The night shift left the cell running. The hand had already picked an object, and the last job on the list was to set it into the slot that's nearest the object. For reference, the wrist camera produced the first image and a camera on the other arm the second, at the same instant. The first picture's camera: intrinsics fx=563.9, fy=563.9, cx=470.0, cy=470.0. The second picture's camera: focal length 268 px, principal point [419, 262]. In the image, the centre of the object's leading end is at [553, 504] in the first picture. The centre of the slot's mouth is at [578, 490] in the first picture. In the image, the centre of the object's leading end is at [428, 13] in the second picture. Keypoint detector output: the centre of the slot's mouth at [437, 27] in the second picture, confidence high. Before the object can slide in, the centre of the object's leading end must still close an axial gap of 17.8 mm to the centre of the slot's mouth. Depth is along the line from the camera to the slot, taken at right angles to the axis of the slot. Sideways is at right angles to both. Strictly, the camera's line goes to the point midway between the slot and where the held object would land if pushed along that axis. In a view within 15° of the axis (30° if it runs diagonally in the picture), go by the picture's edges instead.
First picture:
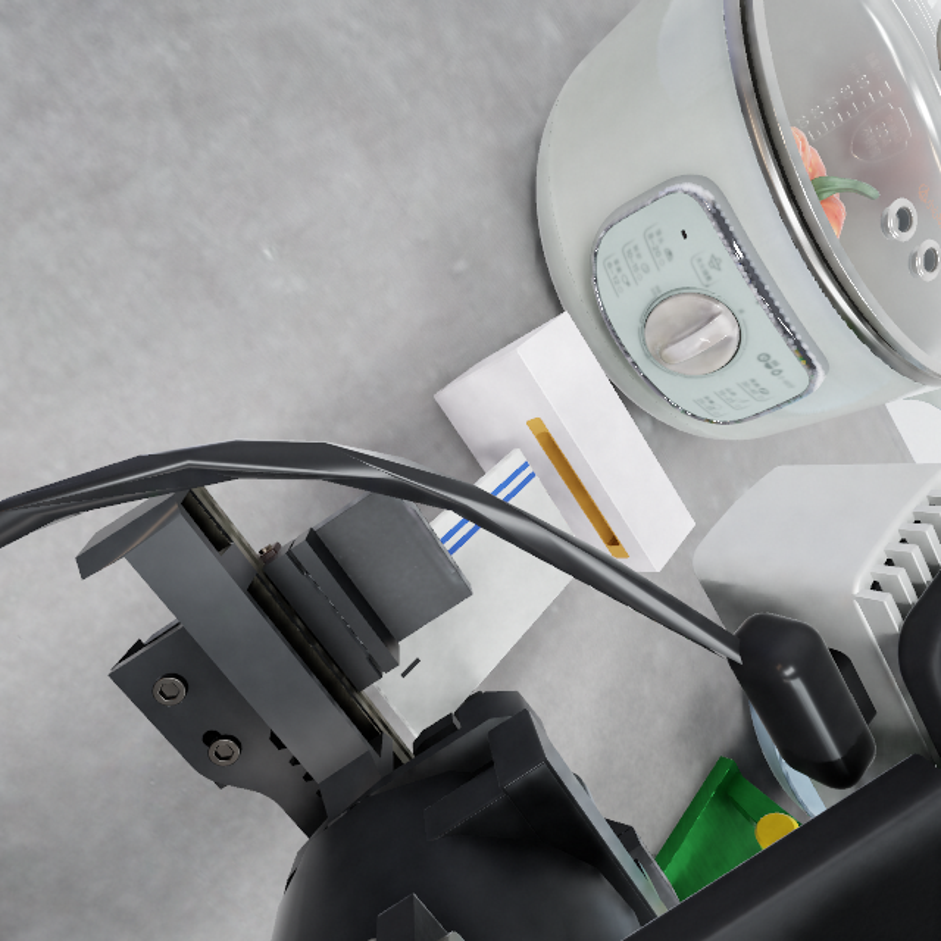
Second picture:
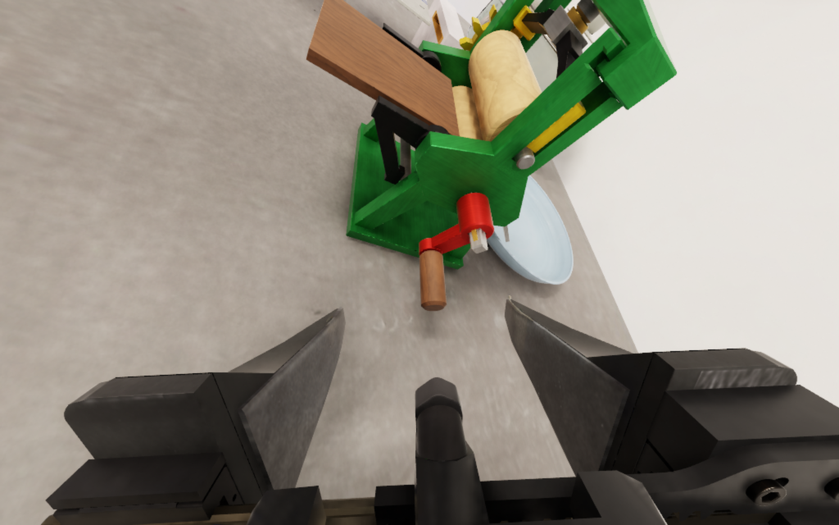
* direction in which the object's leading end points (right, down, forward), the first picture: [0.67, -0.58, 0.47]
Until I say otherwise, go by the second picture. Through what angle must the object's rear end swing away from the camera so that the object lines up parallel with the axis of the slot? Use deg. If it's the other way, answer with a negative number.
0
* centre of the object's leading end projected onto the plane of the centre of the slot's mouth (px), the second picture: [438, 22]
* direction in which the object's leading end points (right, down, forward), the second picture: [0.83, 0.16, 0.54]
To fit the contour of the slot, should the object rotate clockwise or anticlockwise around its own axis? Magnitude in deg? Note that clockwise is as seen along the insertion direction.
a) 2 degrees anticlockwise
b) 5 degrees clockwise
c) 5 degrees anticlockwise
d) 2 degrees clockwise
a
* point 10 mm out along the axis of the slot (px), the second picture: [431, 22]
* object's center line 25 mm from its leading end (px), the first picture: [513, 544]
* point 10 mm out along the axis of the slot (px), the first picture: [564, 504]
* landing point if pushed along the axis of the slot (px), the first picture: [578, 479]
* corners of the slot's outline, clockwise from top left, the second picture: [436, 12], [442, 36], [438, 42], [432, 19]
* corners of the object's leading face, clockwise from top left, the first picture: [514, 450], [520, 448], [589, 557], [582, 557]
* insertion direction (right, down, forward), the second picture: [0.82, 0.17, 0.55]
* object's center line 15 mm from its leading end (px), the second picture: [418, 5]
